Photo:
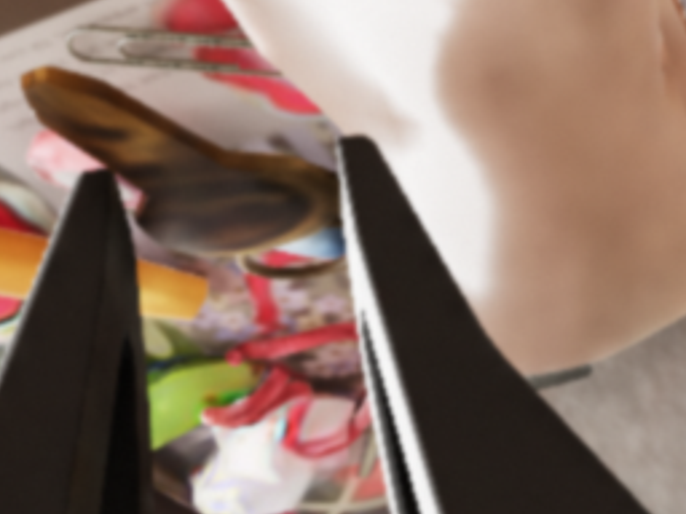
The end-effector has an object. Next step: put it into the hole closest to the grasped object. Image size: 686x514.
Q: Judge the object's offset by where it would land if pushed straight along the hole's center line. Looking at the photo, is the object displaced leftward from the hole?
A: No

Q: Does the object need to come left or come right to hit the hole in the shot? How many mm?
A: Left, 4 mm

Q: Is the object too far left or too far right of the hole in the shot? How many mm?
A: Right, 4 mm

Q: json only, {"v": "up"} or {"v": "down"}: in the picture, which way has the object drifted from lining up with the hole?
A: {"v": "down"}

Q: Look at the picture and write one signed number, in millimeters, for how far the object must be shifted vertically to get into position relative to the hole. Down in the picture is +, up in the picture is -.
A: -3 mm

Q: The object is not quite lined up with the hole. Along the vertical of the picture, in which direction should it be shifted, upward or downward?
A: Upward
